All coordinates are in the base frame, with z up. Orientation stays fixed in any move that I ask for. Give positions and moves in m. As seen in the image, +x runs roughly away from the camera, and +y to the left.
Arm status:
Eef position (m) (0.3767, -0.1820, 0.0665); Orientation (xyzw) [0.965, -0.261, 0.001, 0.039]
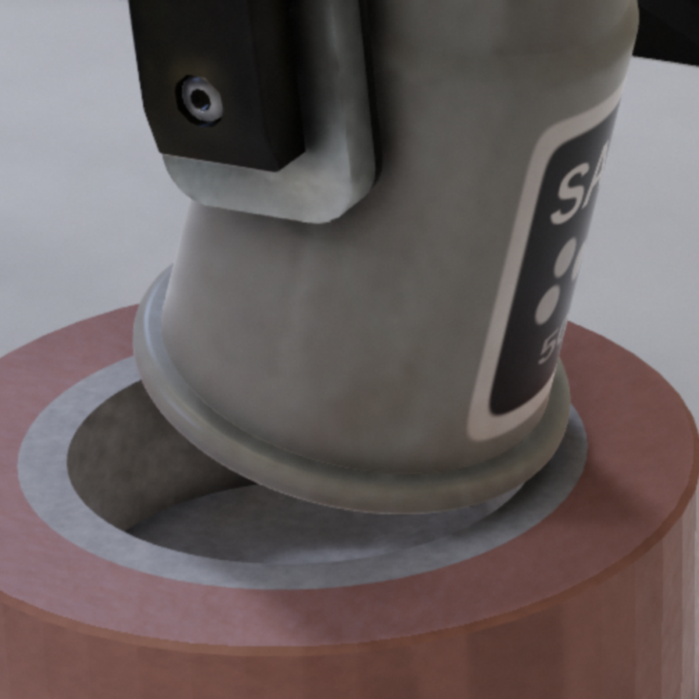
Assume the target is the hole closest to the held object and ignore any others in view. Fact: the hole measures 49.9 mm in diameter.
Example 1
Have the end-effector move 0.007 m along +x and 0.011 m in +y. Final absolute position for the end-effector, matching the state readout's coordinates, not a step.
(0.3837, -0.1710, 0.0665)
